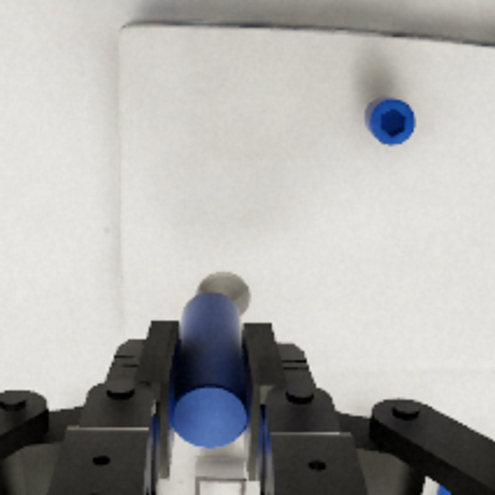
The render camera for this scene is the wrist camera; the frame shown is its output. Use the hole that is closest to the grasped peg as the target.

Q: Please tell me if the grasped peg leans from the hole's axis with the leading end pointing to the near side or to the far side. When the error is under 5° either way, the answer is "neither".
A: neither
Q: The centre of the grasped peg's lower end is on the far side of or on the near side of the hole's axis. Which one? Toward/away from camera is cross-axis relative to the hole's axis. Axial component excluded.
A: near side
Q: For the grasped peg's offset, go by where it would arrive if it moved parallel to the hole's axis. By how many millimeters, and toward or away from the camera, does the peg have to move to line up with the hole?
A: 4.6 mm away from the camera.
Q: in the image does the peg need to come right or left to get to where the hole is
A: right
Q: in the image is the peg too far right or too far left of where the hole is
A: too far left
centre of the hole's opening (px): (223, 297)
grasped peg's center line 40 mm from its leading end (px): (209, 395)
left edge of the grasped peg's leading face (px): (181, 318)
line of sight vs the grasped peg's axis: 25°
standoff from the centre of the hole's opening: 24.2 mm
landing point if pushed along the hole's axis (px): (212, 283)
